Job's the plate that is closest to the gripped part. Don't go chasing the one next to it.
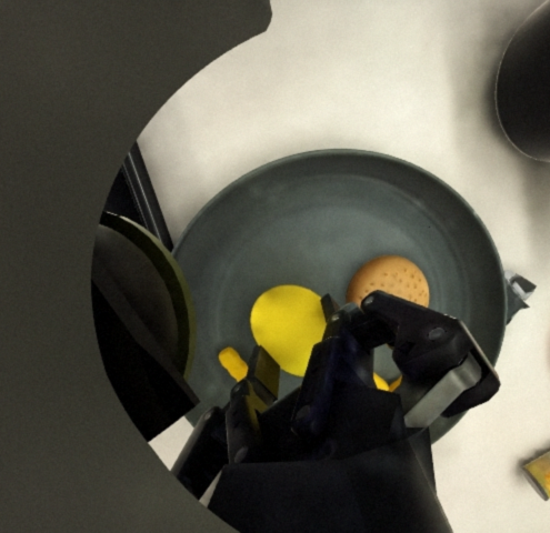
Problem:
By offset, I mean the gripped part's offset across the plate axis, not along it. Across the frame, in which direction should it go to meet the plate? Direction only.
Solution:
right
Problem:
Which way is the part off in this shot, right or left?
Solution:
It's off to the left.
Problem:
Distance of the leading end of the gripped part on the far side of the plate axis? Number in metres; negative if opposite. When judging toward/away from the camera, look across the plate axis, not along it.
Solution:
-0.0170
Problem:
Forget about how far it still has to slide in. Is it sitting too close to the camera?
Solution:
Yes
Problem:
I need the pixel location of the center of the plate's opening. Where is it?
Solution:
[339, 337]
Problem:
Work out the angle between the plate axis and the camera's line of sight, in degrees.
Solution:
29
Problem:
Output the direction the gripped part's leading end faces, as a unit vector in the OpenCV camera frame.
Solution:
[-0.06, -0.21, 0.97]
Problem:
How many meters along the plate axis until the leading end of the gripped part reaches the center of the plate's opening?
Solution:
0.0079 m
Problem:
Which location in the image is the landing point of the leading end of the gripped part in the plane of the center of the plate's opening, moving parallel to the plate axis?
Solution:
[298, 326]
